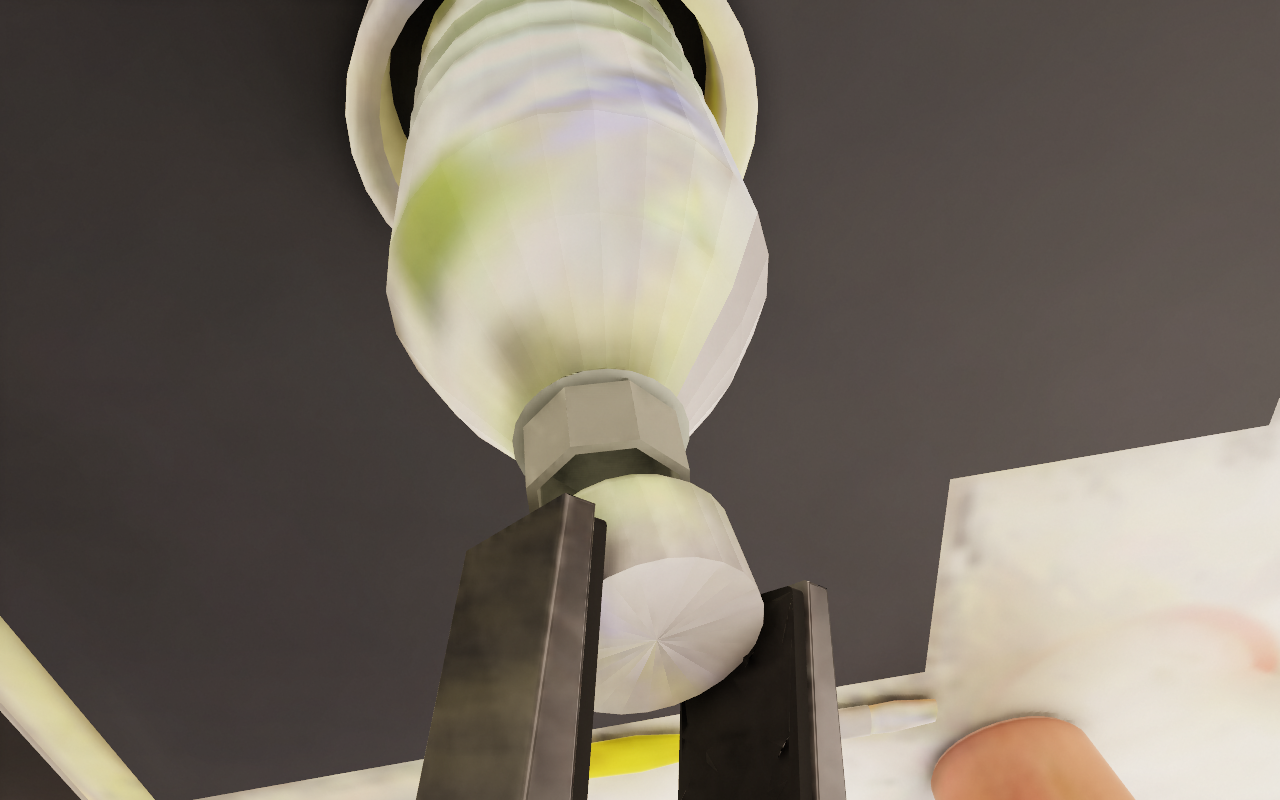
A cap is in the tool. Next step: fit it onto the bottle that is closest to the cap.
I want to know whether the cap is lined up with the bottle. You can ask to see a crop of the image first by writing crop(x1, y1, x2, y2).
crop(400, 370, 790, 760)
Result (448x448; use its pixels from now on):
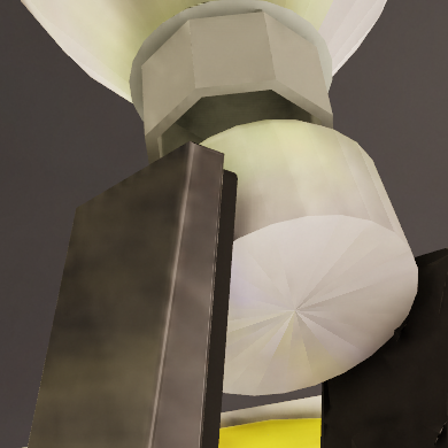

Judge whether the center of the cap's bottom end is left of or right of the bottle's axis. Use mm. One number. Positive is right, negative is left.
1.2

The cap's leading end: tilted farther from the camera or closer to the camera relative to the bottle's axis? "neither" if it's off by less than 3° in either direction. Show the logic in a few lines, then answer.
Leading end at [258, 204]
10 mm back along its center line: [279, 266]
If it were straight, that would be at [267, 270]
The difference has a component of 1.4 px closer to the camera
At about 5.82 px/mm, that's 1.4 / 5.82 = 0.2 mm
Its back end leans asin(0.2 / 10) = 1° that way, so its leading end points farther from the camera
So: neither

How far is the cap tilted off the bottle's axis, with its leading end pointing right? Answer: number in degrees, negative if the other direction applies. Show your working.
Leading end at [258, 204]
10 mm back along its center line: [279, 266]
If it were straight, that would be at [267, 270]
The difference has a component of 12.6 px right
At about 8.99 px/mm, that's 12.6 / 8.99 = 1.4 mm
Its back end leans asin(1.4 / 10) = 8° that way, so its leading end points left
So: -8

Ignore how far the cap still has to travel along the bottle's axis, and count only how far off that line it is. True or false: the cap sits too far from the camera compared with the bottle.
True
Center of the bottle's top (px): [240, 153]
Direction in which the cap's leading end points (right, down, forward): [-0.25, -0.57, 0.78]
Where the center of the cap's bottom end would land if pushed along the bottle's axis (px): [254, 181]
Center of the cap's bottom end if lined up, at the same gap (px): [243, 177]
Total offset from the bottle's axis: 5.1 mm
